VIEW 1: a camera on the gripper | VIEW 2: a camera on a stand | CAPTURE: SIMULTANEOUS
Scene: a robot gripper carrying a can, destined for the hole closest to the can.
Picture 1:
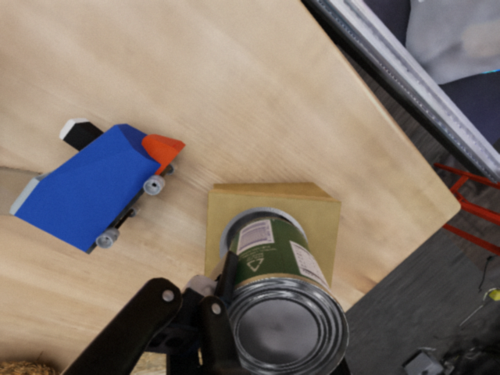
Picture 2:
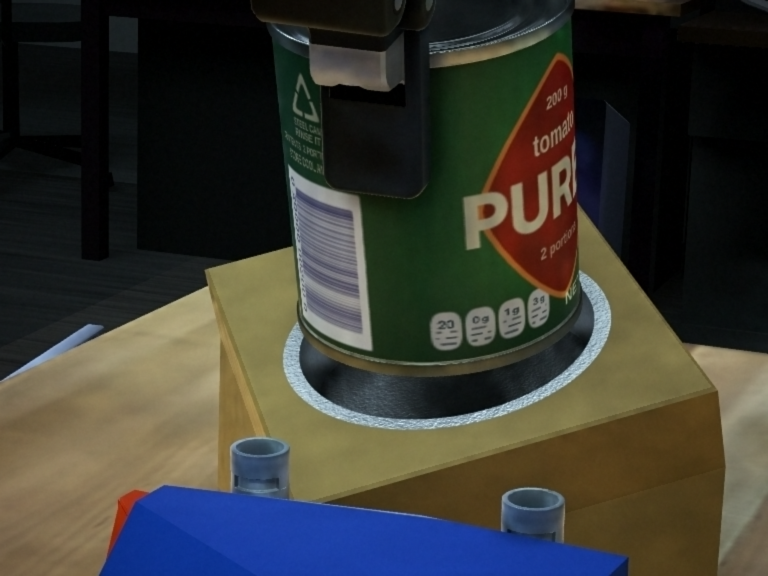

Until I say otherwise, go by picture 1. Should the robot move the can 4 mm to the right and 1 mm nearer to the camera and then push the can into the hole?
No. That move goes the wrong way. Swing the can's rear end 6.2° nearer to the camera, pivoting on its leading end. Shift the can 4 mm to the left and 1 mm nearer to the camera. Then push it straight in.

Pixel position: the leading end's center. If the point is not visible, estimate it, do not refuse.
(268,253)

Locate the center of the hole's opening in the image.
(263,250)

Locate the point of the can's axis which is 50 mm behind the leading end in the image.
(273,298)

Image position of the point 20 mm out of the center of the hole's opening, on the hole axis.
(263,261)

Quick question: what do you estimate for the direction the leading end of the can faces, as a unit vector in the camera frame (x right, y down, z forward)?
[0.03, -0.22, 0.98]

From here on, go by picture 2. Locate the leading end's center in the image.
(439,306)

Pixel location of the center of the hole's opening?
(445,333)

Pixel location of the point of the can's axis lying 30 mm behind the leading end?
(432,189)

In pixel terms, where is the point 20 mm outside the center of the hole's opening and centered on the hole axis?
(432,259)

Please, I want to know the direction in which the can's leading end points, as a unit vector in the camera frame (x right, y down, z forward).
[0.07, 0.89, 0.46]

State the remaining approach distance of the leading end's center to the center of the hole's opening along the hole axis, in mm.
5 mm

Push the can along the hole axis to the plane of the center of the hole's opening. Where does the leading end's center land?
(442,323)

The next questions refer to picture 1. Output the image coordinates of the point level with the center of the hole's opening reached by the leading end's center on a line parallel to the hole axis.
(268,251)

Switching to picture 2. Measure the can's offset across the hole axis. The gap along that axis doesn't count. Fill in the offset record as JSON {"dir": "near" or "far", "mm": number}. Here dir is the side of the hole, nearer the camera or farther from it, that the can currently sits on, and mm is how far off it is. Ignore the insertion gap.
{"dir": "far", "mm": 4}

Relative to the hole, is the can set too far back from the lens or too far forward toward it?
Too far back from the lens, 4 mm.

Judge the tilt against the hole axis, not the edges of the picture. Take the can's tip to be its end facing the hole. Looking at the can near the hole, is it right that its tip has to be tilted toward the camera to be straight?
No
